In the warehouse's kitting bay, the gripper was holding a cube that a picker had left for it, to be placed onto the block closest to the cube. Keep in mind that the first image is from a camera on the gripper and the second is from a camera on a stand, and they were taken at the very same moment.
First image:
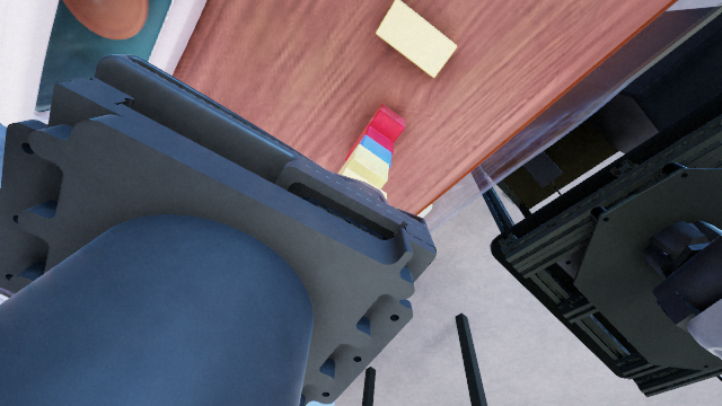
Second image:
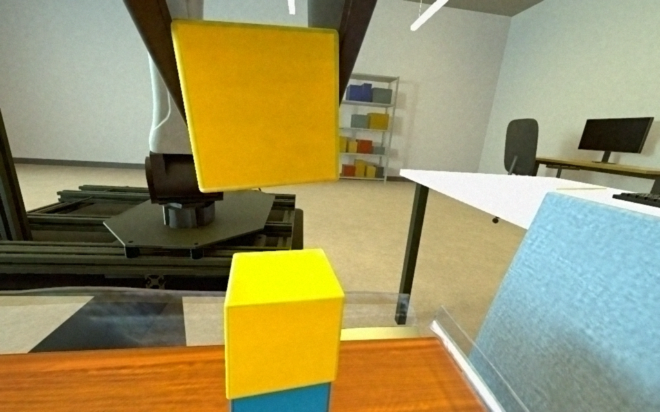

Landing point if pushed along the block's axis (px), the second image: [268, 274]
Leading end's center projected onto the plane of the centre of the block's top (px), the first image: [360, 179]
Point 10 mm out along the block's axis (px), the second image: [284, 239]
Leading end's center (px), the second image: [269, 173]
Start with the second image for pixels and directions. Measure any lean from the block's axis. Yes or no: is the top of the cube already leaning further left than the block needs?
yes
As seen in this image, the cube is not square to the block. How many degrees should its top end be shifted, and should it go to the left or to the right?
6 degrees, to the right
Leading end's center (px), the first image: [354, 198]
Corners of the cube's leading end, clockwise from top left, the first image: [346, 166], [387, 193], [361, 228], [322, 203]
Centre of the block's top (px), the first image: [358, 185]
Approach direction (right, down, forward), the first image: [0.12, -0.48, 0.87]
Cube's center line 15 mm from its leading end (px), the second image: [263, 111]
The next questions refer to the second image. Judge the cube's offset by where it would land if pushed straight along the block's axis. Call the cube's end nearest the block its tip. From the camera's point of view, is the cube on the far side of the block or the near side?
The near side
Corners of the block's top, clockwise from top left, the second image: [233, 251], [323, 247], [348, 295], [221, 306]
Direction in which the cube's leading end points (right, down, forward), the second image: [0.02, 0.94, 0.33]
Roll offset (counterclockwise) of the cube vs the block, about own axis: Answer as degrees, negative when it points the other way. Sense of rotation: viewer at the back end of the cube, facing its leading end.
2
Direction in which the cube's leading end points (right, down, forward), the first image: [0.10, -0.38, 0.92]
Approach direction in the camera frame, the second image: [-0.07, 0.96, 0.27]
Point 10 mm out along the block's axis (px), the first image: [356, 191]
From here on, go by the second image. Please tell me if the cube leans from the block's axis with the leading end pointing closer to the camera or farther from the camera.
Farther
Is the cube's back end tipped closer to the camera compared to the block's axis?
Yes
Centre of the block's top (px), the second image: [283, 270]
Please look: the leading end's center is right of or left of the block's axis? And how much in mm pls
4 mm left
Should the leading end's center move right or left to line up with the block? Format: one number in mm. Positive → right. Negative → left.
4
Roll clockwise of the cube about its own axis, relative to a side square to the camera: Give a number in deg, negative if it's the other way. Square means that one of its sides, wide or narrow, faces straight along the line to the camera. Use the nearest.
-3
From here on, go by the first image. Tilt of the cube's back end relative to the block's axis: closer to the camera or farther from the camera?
Closer
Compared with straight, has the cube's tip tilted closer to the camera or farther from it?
Farther from the camera.
